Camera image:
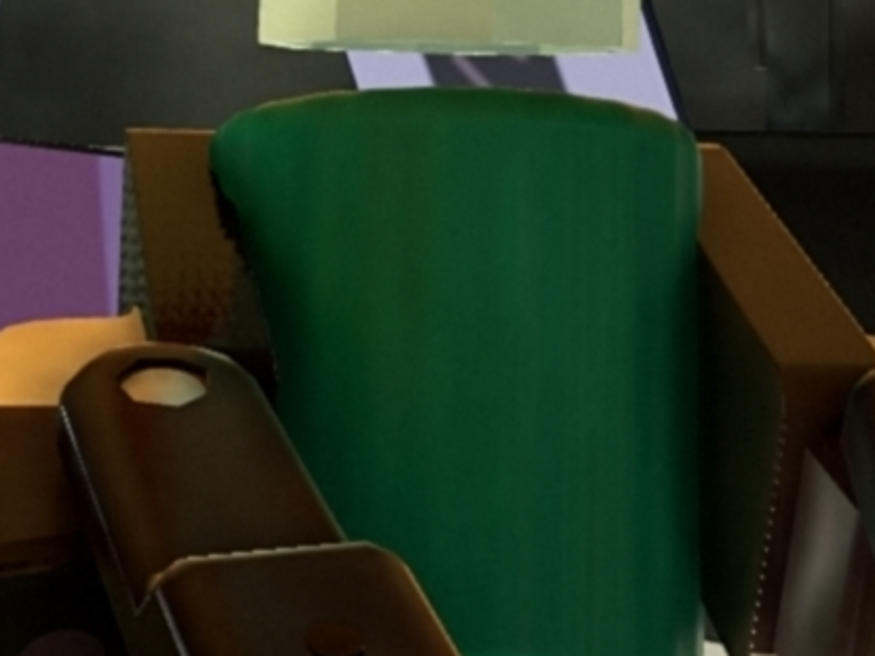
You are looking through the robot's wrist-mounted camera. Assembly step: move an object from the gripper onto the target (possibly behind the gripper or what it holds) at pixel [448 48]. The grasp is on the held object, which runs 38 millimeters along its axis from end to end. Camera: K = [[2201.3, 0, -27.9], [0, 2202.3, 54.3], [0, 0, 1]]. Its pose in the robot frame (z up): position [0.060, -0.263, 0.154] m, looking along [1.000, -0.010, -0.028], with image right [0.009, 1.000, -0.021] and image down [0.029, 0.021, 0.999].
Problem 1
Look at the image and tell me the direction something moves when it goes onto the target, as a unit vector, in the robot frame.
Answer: [0.00, 0.00, -1.00]
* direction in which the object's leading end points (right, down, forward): [0.05, -0.97, 0.22]
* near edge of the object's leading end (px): (449, 79)
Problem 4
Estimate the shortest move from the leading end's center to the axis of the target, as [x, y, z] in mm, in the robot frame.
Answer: [10.4, 2.0, 0.0]
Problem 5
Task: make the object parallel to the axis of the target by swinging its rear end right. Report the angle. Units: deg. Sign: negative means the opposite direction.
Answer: -1
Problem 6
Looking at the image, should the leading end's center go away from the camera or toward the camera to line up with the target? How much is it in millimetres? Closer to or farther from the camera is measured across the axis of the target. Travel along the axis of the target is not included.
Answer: Can't tell exactly from this view: somewhere between 1.0 mm toward and 19.0 mm away. A closer look or another angle would help.
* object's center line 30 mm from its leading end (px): (449, 555)
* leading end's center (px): (449, 131)
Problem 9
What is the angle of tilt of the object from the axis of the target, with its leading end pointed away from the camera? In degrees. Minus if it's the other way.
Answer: 11
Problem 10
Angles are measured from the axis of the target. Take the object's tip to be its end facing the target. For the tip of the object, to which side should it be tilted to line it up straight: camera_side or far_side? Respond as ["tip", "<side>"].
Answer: ["tip", "camera_side"]
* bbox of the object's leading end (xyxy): [211, 79, 699, 173]
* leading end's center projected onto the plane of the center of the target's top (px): (450, 43)
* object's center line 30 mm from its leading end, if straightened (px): (442, 547)
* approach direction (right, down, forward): [0.02, -1.00, 0.03]
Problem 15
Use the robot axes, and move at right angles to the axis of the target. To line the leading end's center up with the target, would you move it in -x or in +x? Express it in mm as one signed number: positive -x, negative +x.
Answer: -10.4
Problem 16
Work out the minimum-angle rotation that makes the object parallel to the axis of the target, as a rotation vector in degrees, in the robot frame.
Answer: [-2, 11, 0]
